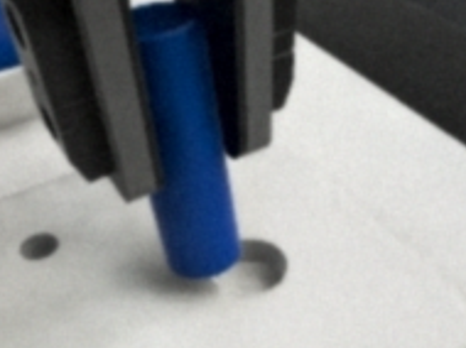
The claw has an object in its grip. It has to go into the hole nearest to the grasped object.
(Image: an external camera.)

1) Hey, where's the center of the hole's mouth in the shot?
[248, 265]

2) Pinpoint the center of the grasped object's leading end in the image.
[204, 255]

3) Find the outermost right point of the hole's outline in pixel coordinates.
[286, 261]

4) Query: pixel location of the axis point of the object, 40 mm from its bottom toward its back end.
[163, 74]

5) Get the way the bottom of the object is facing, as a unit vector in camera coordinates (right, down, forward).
[0.12, 0.72, 0.69]

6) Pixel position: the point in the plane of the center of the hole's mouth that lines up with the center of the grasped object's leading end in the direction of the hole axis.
[206, 273]

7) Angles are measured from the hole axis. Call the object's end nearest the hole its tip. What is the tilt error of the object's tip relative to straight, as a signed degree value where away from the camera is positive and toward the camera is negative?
-5°

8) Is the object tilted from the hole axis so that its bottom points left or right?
right

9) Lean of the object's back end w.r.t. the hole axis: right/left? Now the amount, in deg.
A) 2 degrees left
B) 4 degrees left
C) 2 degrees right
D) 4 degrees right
B

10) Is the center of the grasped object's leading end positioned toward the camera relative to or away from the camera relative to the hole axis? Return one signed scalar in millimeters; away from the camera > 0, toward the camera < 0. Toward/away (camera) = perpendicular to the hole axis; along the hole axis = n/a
-1.5

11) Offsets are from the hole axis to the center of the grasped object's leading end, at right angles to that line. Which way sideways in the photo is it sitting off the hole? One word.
left
